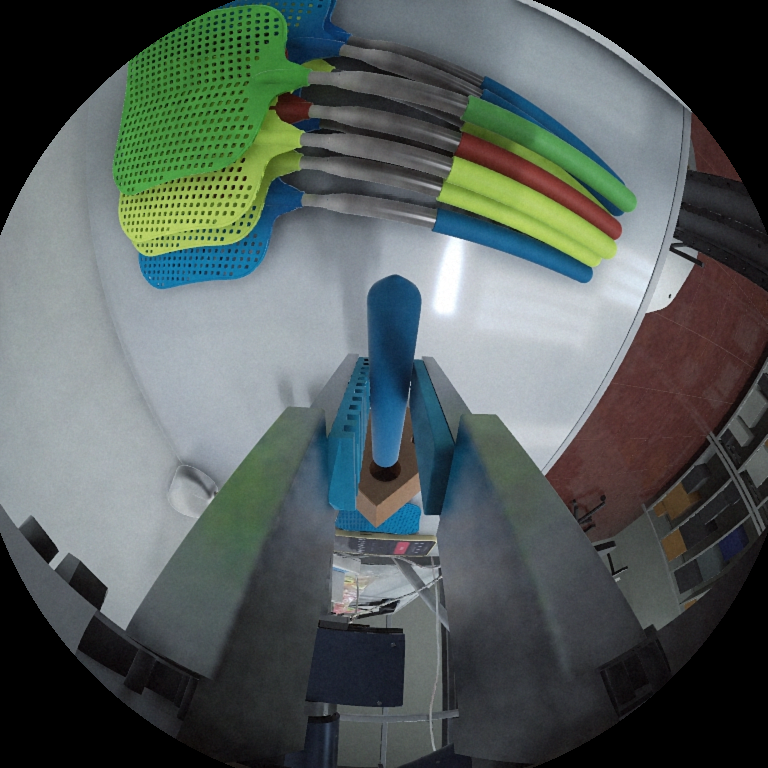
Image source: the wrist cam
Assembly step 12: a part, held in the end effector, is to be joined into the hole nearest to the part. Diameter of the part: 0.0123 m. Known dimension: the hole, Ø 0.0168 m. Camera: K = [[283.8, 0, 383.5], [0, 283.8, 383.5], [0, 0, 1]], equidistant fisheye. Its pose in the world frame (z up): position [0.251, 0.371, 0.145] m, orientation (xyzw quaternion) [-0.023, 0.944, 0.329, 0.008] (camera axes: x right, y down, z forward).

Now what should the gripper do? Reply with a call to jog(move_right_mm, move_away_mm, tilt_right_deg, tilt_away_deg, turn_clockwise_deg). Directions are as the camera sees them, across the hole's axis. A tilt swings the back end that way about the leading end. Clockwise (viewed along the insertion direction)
jog(0.3, 4.1, 0, 15, 0)
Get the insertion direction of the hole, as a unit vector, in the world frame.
[0.00, 1.00, 0.00]
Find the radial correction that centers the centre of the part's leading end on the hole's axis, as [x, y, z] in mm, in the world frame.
[-0.4, 0.0, -4.1]
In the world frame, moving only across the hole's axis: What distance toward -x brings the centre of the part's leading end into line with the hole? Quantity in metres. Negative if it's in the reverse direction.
0.0004
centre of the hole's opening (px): [385, 468]
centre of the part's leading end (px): [385, 455]
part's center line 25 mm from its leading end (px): [386, 432]
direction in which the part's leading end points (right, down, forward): [-0.02, 0.59, 0.81]
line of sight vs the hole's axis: 35°
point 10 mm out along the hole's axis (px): [385, 457]
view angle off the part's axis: 22°
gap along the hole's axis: 0.0168 m
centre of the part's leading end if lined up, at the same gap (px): [386, 449]
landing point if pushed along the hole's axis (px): [384, 474]
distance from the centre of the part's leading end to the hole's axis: 0.0041 m
